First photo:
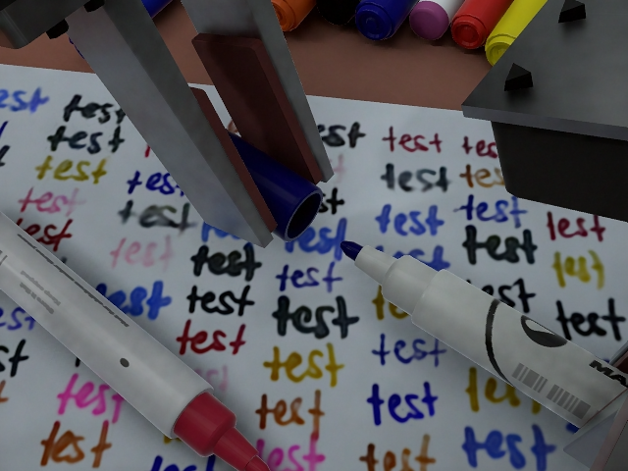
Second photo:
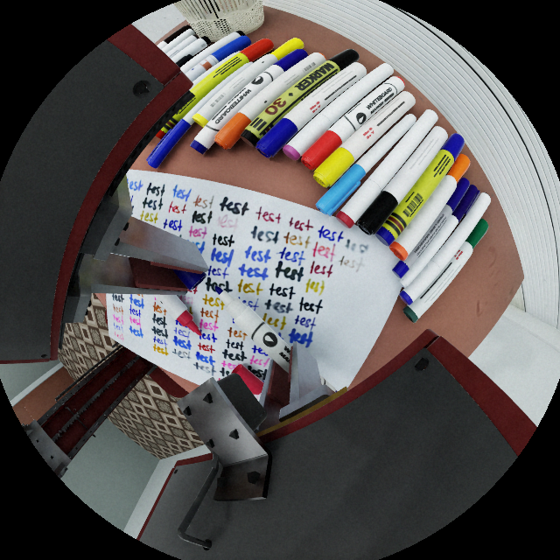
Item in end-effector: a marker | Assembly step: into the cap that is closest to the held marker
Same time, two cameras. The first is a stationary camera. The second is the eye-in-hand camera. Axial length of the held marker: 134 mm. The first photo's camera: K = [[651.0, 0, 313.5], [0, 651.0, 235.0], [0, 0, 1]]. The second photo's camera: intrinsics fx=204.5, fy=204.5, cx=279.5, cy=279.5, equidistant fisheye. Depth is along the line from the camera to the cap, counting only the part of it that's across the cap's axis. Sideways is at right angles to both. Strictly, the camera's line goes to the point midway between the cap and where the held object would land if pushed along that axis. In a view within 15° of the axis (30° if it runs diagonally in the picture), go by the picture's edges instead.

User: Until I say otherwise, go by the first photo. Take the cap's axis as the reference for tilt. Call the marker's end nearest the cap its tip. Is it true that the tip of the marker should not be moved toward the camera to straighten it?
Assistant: No
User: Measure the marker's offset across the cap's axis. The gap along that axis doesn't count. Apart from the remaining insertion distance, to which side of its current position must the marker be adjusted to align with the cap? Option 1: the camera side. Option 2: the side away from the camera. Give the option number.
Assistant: 1
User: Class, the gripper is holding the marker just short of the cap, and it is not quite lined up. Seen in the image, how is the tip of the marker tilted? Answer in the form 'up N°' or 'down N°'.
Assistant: down 3°
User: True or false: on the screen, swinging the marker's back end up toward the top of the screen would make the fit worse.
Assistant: True
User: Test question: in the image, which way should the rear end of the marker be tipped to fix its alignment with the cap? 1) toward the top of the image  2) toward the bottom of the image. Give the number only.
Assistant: 2
